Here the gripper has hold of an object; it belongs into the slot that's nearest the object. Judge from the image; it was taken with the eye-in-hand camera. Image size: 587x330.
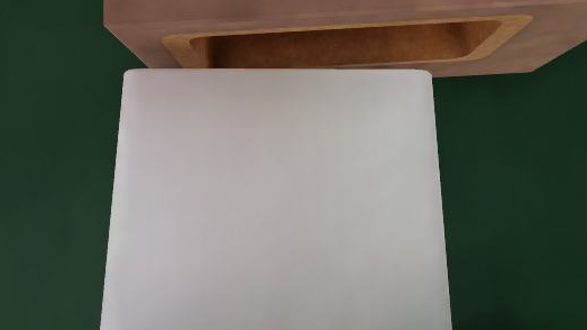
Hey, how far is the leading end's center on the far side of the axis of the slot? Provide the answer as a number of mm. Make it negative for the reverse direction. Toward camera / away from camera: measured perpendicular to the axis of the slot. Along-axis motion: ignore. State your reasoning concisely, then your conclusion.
Leading end at (278, 92), slot at (340, 49)
Gap along the axis ≈ 7.4 mm
Pushed straight in, it lands at (276, 54)
Its miss has a component of 1.3 px away from the camera
Scale that way ≈ 1.34 px/mm
Offset = 1.3 / 1.34 = 1.0 mm
Final answer: 1.0
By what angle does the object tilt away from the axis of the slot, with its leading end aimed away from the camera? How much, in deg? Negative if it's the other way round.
7
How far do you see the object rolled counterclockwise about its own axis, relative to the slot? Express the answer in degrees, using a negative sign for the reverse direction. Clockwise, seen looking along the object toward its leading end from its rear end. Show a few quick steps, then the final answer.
Across its leading end, its midline runs from (137, 91) to (419, 92)
Matched to the slot, that would run from (138, 92) to (419, 91)
So it's rolled about 2° clockwise
Final answer: -2
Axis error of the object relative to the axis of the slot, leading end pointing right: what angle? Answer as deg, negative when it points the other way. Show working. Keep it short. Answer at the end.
Leading end at (278, 92)
30 mm back along its center line: (277, 255)
If it were straight, that would be at (286, 254)
The difference has a component of 7.9 px left
At about 5.62 px/mm, that's 7.9 / 5.62 = 1.4 mm
Its rear end leans asin(1.4 / 30) = 3° that way, so its leading end points right
Final answer: 3
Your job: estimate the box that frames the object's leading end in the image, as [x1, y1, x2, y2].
[119, 67, 435, 111]
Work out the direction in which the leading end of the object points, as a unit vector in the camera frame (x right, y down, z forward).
[0.00, -0.95, 0.31]
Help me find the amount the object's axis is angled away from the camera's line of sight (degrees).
72°
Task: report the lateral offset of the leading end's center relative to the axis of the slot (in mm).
12.4 mm
